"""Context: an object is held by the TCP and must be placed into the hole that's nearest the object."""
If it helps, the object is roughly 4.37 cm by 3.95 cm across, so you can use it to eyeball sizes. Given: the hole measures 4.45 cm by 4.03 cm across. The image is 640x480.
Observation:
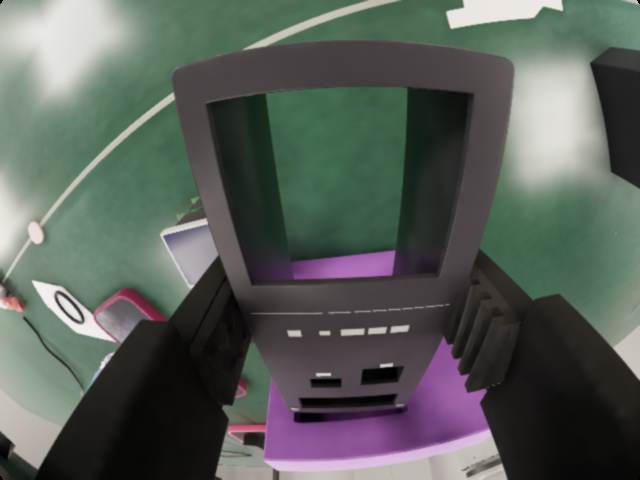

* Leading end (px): (345, 359)
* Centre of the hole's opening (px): (346, 368)
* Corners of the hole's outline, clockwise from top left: (298, 330), (387, 321), (408, 411), (293, 422)
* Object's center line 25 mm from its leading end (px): (346, 320)
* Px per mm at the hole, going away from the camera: 2.1
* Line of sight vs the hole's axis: 31.1 degrees
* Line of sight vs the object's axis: 28.7 degrees
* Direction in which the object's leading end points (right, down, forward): [0.07, 0.80, 0.59]
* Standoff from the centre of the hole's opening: 6.1 mm
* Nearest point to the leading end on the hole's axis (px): (345, 360)
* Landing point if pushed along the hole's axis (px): (346, 367)
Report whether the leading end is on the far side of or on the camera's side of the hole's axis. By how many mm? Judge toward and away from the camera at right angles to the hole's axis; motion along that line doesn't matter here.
0.5 mm to the far side
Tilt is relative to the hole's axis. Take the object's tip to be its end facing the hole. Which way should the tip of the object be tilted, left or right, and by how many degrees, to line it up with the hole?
Right, 3.0 degrees
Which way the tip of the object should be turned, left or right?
It should be turned to the right.
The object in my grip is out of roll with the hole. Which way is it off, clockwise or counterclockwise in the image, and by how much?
Clockwise, by 2.4°.
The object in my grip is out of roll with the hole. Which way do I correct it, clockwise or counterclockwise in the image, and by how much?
Counterclockwise, by 2.4°.
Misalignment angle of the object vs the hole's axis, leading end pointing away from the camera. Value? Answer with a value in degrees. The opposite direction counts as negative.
4.5
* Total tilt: 5.4 degrees
